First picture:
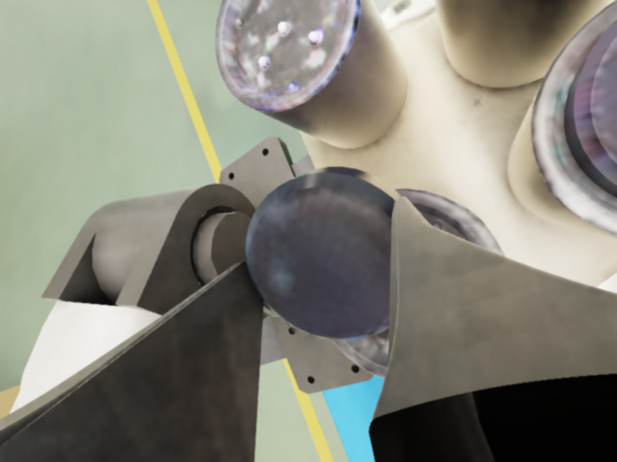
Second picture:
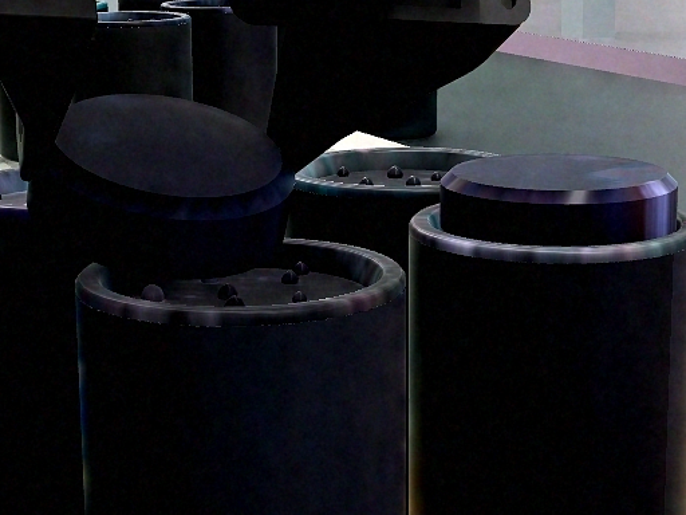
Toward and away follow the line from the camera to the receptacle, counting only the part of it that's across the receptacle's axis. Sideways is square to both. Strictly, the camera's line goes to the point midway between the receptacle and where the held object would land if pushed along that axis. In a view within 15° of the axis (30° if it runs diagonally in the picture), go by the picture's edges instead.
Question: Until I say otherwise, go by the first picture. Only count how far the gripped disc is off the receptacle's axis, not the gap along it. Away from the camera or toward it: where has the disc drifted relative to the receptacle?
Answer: Away from it
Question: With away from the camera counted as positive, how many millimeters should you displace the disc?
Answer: -9.9 mm
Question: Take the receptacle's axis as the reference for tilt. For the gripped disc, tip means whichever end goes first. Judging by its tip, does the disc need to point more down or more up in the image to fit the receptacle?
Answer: down
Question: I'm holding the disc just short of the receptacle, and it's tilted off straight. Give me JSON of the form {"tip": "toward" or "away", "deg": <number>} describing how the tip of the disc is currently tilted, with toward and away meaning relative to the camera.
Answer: {"tip": "away", "deg": 3}
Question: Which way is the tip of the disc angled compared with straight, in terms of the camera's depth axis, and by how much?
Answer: Away from the camera, 3°
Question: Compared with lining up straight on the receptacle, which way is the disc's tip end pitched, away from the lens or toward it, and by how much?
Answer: Away from the lens, 3°
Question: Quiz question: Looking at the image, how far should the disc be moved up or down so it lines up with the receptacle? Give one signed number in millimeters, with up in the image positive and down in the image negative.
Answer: -22.3 mm
